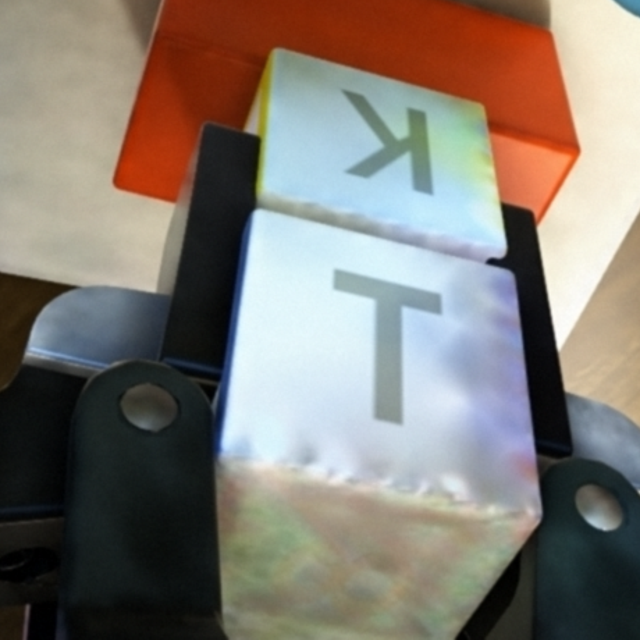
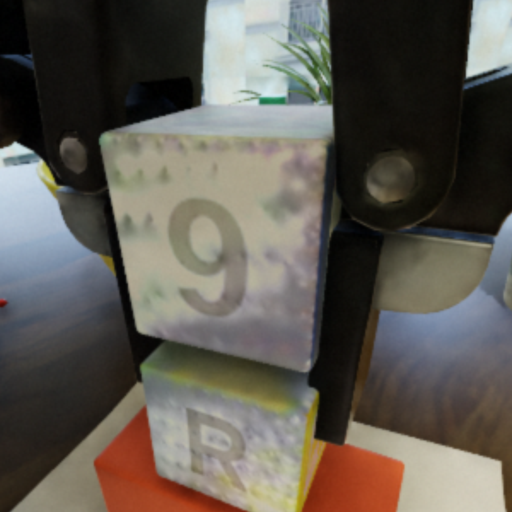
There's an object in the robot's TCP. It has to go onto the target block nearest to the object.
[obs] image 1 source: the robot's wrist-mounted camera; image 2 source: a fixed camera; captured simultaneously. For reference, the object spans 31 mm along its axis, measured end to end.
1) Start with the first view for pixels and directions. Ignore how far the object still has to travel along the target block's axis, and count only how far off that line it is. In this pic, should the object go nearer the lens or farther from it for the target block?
Farther
